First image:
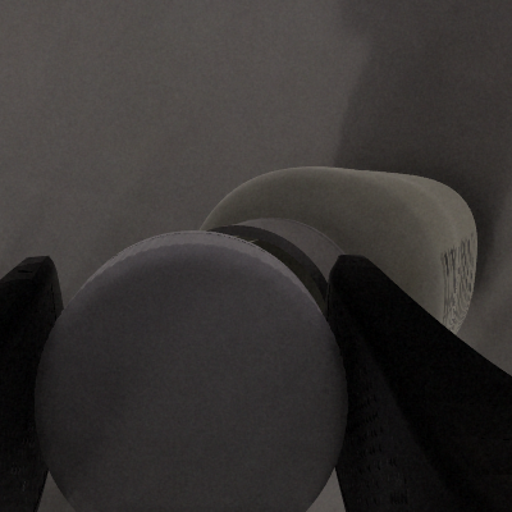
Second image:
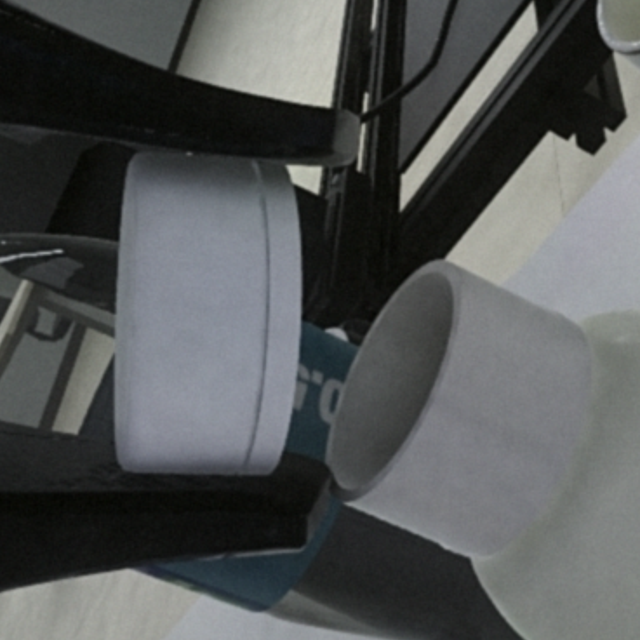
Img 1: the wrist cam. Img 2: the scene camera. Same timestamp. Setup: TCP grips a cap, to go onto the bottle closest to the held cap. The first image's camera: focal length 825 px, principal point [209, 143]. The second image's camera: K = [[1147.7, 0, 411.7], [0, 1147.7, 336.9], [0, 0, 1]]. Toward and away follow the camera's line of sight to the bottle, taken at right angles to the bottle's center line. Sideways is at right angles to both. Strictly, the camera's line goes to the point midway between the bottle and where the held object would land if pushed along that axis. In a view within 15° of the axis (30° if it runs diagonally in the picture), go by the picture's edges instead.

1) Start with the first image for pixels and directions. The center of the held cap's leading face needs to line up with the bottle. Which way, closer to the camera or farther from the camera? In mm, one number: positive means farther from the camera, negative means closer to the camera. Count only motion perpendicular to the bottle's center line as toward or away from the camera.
-1.8
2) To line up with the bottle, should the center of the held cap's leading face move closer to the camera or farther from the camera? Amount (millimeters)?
closer, 1.8 mm
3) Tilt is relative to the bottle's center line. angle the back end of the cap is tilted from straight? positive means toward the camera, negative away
+19.1°
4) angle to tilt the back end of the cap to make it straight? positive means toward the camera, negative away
-19.1°
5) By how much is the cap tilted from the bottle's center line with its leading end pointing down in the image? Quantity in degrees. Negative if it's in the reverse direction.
-11.2
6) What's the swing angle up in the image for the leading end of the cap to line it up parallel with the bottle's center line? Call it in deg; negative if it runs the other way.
-11.2
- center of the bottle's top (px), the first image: [238, 330]
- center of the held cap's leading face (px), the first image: [194, 369]
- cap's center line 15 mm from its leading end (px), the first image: [191, 398]
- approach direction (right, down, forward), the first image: [0.38, 0.04, 0.93]
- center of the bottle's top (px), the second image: [389, 378]
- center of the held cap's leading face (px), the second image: [268, 317]
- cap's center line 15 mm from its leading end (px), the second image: [144, 312]
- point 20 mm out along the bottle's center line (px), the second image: [247, 314]
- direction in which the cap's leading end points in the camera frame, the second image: [0.95, 0.04, 0.30]
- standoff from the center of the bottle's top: 16.8 mm
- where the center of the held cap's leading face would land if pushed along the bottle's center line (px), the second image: [385, 370]
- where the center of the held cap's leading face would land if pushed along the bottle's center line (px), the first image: [235, 346]
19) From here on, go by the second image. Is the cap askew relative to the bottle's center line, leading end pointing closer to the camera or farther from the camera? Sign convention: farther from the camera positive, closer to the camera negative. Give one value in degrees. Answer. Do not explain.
-2.0
